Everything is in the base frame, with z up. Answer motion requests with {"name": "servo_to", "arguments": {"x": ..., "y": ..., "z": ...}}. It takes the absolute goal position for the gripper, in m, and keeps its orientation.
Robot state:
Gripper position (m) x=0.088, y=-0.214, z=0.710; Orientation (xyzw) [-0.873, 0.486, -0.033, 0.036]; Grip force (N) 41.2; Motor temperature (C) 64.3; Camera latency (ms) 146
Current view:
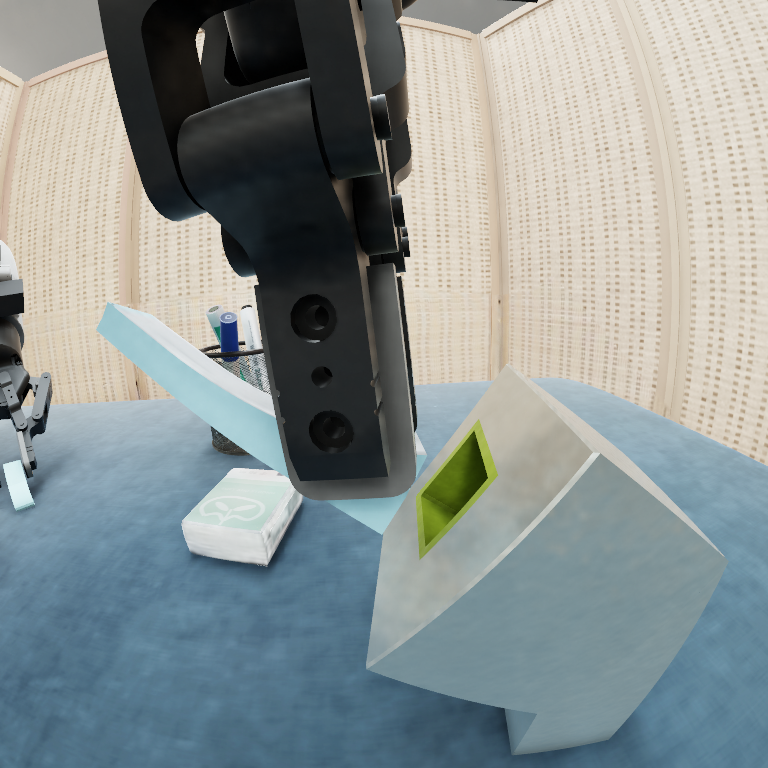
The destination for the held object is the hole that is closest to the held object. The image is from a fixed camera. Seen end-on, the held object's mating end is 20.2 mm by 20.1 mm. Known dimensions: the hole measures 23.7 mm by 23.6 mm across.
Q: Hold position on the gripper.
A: {"name": "servo_to", "arguments": {"x": 0.088, "y": -0.214, "z": 0.710}}
